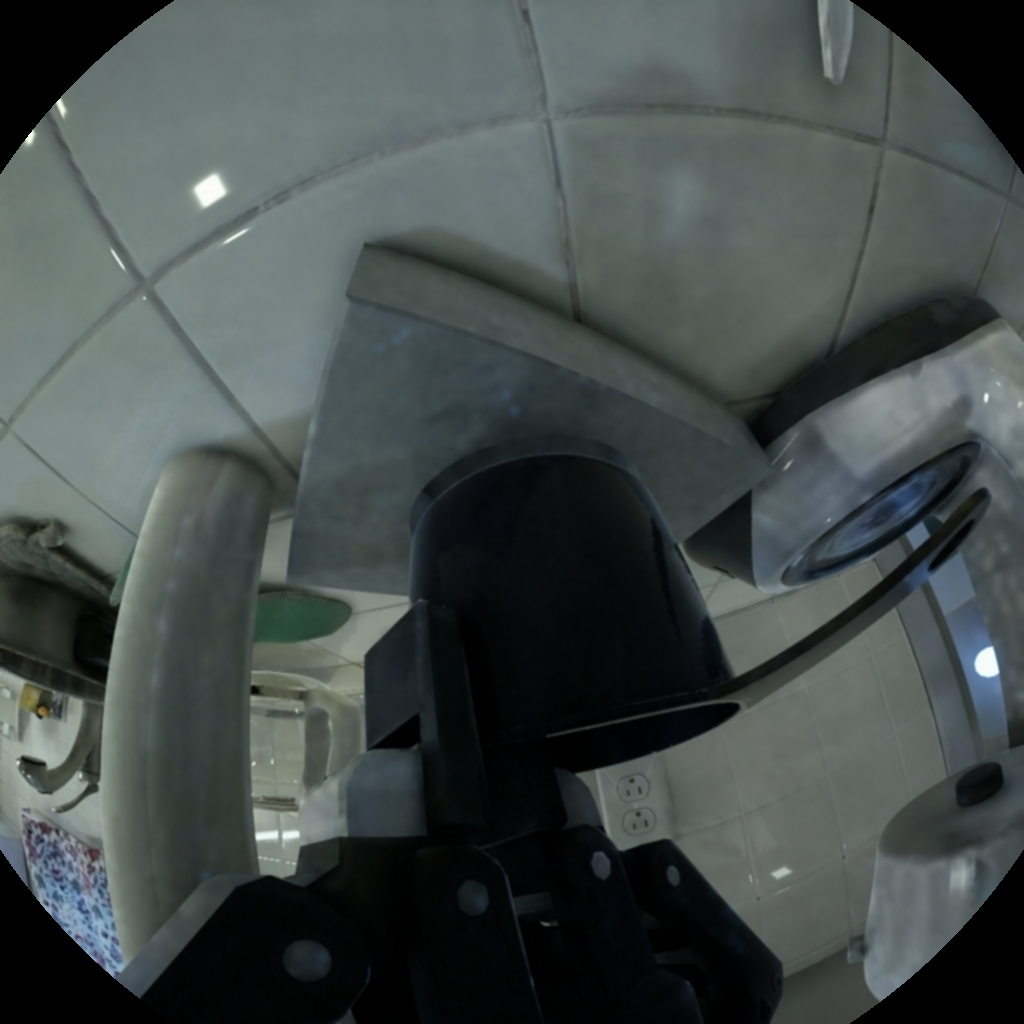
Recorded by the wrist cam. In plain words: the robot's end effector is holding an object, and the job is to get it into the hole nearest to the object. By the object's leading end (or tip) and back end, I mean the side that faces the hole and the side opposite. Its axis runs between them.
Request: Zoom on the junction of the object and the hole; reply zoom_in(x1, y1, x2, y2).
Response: zoom_in(250, 230, 870, 850)
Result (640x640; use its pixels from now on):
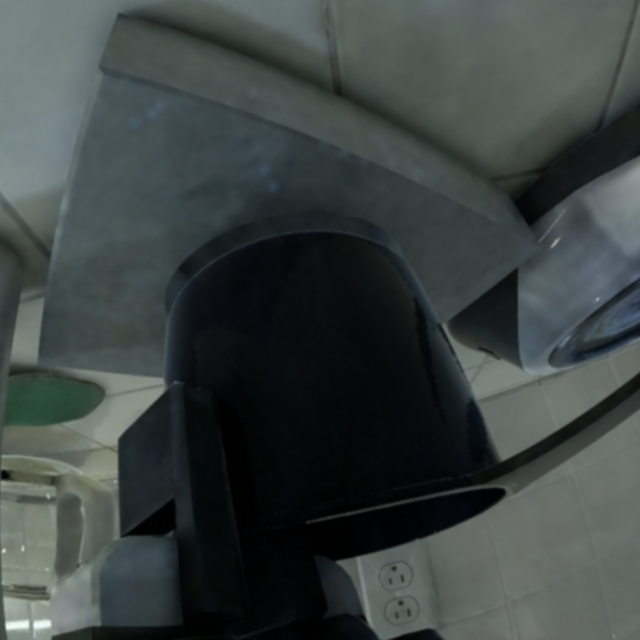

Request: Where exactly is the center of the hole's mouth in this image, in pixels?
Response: (287, 298)

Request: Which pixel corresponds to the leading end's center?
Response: (295, 321)

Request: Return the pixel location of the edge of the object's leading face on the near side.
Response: (275, 230)

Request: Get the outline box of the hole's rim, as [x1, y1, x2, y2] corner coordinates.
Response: [164, 212, 404, 354]

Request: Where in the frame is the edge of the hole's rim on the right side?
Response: (403, 272)

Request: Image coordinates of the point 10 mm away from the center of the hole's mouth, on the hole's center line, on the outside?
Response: (293, 325)

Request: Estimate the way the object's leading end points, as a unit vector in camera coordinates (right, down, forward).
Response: [-0.13, -0.74, 0.66]

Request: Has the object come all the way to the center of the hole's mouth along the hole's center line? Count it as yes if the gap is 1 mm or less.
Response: No

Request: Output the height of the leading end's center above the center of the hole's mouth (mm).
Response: 16 mm

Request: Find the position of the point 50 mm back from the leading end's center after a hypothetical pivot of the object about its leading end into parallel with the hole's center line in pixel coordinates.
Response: (334, 502)

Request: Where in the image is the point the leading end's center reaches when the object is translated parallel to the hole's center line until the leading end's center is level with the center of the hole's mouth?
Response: (285, 276)

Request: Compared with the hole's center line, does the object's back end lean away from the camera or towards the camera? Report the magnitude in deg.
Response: Towards, 8°

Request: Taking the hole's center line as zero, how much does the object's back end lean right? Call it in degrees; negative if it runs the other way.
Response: -1

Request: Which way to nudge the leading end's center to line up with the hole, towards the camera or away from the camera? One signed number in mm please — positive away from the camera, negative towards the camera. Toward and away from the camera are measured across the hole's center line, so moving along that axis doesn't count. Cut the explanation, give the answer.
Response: 13

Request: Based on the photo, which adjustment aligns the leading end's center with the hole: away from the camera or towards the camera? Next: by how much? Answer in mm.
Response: Away, 13 mm
